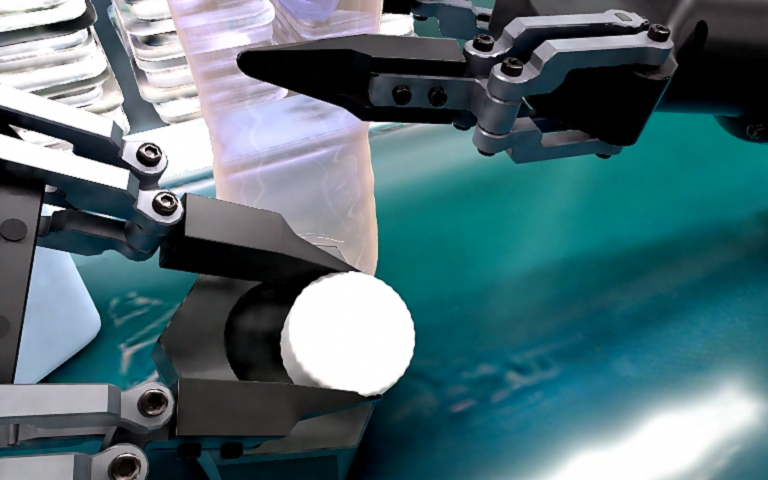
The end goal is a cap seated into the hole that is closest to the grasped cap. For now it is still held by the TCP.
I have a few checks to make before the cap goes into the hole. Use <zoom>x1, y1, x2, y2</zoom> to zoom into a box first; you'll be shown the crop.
<zoom>200, 180, 500, 480</zoom>
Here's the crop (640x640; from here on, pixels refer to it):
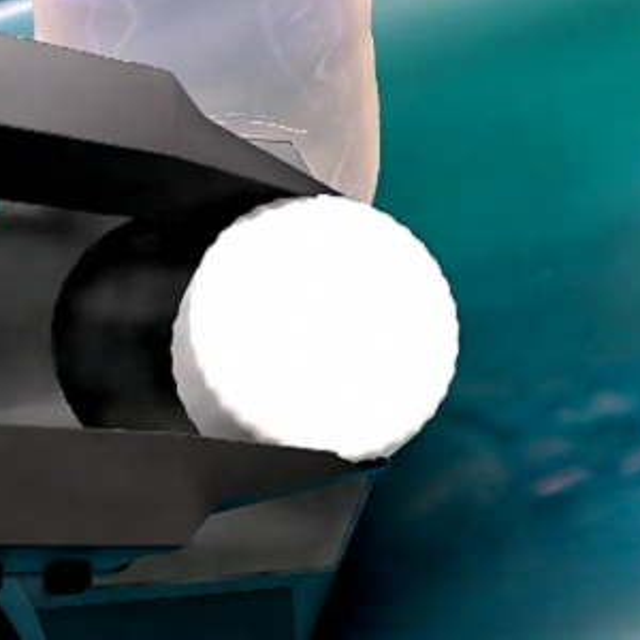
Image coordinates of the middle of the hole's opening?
[189, 340]
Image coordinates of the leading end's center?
[302, 354]
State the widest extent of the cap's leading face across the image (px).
264
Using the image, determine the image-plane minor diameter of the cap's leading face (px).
247
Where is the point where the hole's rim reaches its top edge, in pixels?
[199, 213]
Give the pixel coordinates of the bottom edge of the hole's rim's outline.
[179, 479]
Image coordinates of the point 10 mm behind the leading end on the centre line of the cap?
[319, 331]
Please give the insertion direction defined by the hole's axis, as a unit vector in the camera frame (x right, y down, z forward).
[-0.43, 0.41, 0.80]
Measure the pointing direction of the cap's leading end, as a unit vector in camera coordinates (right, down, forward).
[-0.29, 0.44, 0.85]
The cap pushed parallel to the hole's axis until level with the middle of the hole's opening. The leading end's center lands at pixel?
[281, 370]
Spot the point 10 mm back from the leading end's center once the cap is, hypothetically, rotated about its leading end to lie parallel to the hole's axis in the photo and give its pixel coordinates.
[330, 333]
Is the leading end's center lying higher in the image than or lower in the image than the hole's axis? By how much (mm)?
3 mm lower
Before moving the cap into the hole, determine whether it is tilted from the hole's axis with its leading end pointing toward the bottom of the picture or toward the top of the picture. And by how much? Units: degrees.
0.2° down
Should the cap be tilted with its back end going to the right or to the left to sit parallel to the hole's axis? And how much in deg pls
8.4° right
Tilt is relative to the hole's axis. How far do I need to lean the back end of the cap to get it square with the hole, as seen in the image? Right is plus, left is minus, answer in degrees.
8.4°
